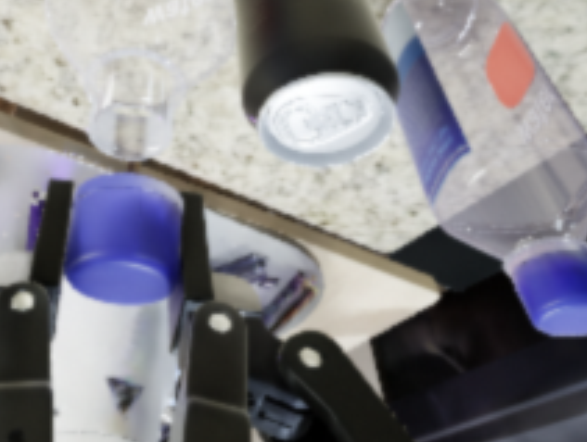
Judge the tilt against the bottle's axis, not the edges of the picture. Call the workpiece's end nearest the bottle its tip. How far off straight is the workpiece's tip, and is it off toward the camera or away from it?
5°, toward the camera

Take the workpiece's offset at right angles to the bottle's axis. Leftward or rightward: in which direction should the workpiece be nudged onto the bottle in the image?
Leftward

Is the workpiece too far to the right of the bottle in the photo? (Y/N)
Y

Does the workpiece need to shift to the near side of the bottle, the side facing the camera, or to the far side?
near

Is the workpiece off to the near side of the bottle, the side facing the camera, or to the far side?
far

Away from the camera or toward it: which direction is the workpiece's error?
Away from the camera.
